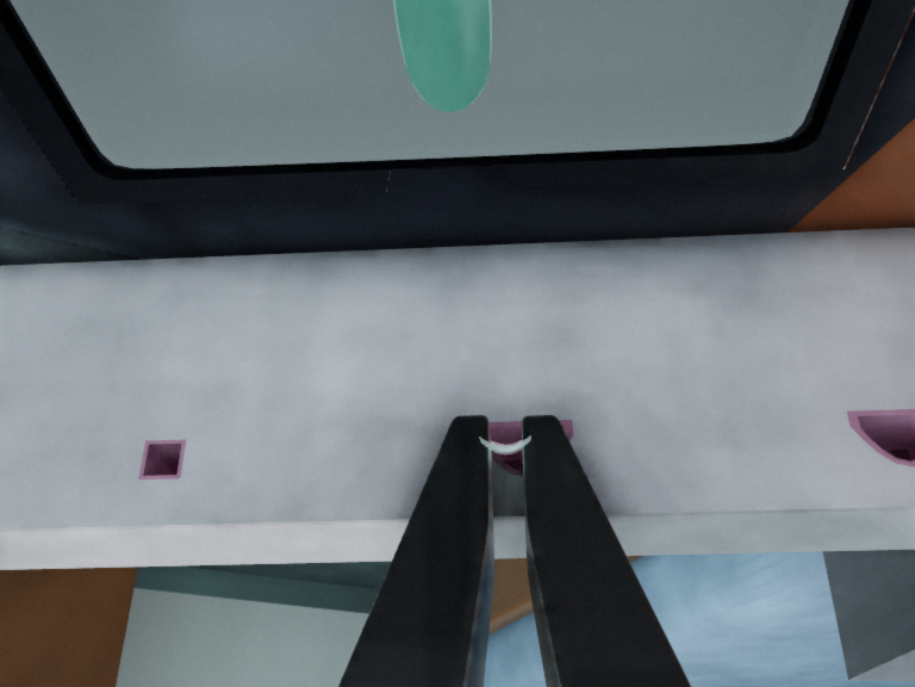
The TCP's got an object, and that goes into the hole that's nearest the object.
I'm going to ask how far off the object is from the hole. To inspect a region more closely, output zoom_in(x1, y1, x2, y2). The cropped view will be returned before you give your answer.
zoom_in(330, 260, 610, 540)
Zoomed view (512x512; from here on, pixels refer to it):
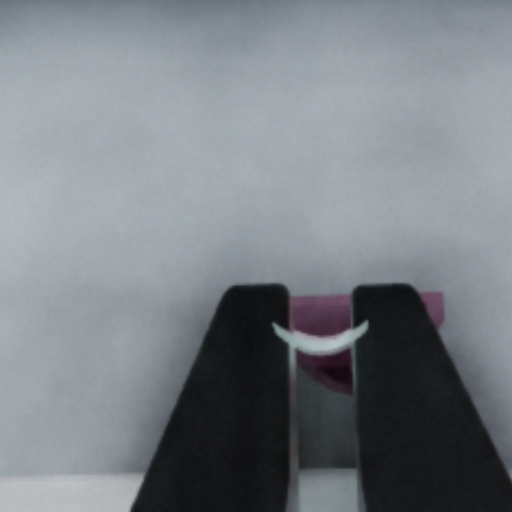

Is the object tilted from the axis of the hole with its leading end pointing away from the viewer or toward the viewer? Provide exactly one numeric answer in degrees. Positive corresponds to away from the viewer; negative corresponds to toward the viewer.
25

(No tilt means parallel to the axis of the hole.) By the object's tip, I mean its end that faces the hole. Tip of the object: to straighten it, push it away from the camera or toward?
Toward
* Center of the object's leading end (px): [324, 338]
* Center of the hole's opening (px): [356, 344]
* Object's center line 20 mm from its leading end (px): [321, 341]
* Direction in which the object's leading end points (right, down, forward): [0.06, 0.10, 0.99]
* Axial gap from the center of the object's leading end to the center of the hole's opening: 0.0011 m
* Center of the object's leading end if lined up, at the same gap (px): [356, 338]
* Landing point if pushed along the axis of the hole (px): [324, 344]
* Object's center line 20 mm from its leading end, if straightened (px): [317, 202]
